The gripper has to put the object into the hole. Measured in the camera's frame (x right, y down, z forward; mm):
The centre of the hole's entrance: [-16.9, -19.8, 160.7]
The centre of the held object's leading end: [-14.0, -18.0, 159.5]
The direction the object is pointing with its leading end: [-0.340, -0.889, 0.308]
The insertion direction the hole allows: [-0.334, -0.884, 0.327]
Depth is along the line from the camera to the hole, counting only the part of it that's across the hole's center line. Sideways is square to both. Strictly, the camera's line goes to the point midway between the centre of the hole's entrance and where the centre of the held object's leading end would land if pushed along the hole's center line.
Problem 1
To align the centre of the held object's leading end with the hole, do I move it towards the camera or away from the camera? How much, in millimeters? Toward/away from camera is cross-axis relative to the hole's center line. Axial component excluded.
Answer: 0.3 mm away
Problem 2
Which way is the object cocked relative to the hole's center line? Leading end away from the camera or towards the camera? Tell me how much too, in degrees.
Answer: 1° towards
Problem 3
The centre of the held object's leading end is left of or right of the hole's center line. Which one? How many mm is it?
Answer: 2.1 mm right
